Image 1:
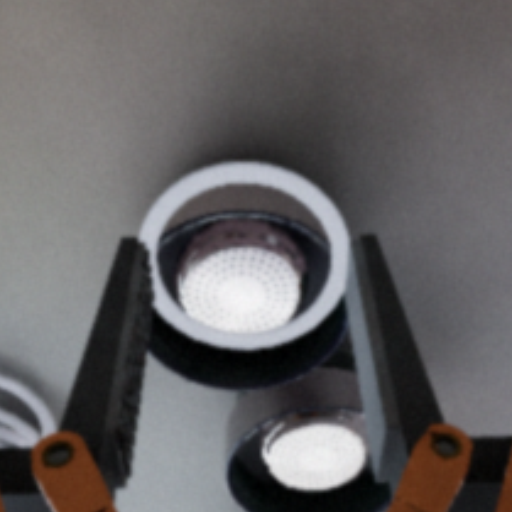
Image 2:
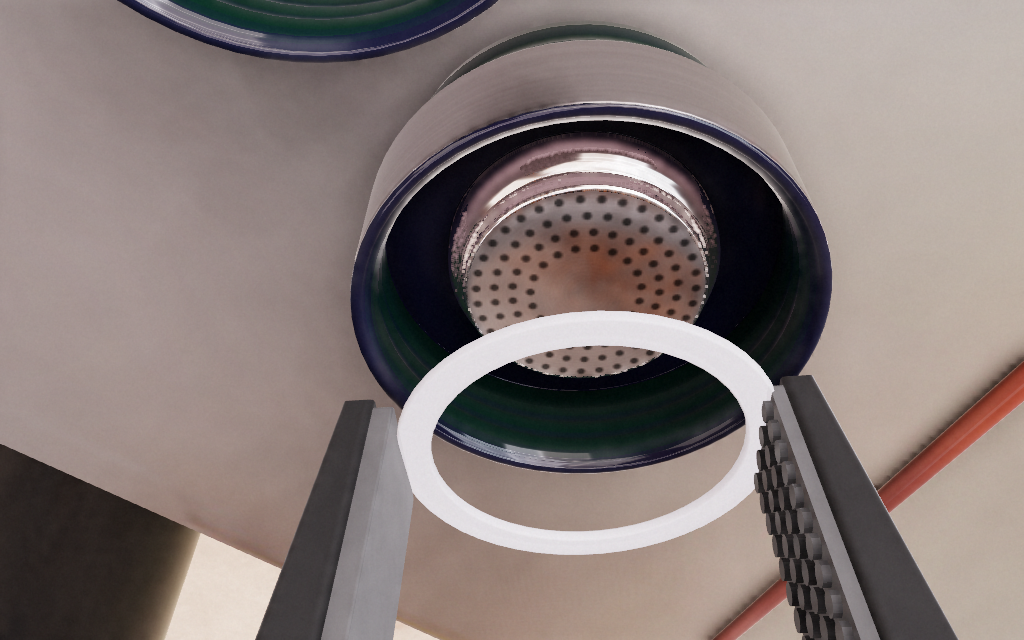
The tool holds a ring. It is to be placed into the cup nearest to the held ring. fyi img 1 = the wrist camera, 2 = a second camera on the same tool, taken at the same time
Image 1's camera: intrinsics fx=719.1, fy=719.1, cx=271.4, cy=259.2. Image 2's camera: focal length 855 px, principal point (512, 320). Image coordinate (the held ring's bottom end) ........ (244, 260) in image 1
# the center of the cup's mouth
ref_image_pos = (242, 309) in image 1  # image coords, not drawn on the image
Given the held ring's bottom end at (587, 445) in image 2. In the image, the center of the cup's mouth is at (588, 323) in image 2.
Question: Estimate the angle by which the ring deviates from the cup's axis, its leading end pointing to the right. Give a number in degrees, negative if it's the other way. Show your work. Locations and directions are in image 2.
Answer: Leading end at (587, 445)
10 mm back along its center line: (592, 500)
If it were straight, that would be at (591, 498)
The difference has a component of 1.3 px to the right
At about 6.85 px/mm, that's 1.3 / 6.85 = 0.2 mm
Its back end leans asin(0.2 / 10) = 1° that way, so its leading end points to the left
Final answer: -1

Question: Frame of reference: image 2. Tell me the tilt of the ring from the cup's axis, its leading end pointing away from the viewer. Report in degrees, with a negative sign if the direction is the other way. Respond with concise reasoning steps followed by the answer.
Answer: Leading end at (587, 445)
10 mm back along its center line: (592, 500)
If it were straight, that would be at (591, 498)
The difference has a component of 2.9 px away from the viewer
At about 4.24 px/mm, that's 2.9 / 4.24 = 0.7 mm
Its back end leans asin(0.7 / 10) = 4° that way, so its leading end points toward the viewer
Final answer: -4

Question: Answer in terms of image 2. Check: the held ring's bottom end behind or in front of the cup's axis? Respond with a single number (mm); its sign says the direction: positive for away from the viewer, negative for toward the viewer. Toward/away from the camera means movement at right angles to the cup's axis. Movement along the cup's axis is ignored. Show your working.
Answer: Image 2: leading end at (587, 445), cup at (588, 323)
Image 1: leading end at (244, 260), cup at (242, 309)
Let g be the gap along the axis, d the offset away from image 2's camera, and s the offset to the right in image 2
s ≈ -1.6 mm
In image 2 it looks 18.9 mm out along the axis: 0.66 g + 0.75 d + 0.01 s = 18.9
In image 1 it looks -13.5 mm out along the axis: 0.61 g - 0.79 d + 0.03 s = -13.5
Solving: g = 5.0 mm, d = 20.9 mm
Final answer: +20.9
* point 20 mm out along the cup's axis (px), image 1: (242, 353)
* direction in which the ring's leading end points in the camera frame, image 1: [-0.02, -0.50, 0.87]
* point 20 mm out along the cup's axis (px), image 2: (597, 427)
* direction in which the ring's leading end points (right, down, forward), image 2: [-0.02, -0.70, 0.71]
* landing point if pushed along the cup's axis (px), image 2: (585, 422)
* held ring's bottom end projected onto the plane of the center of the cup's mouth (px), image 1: (244, 250)
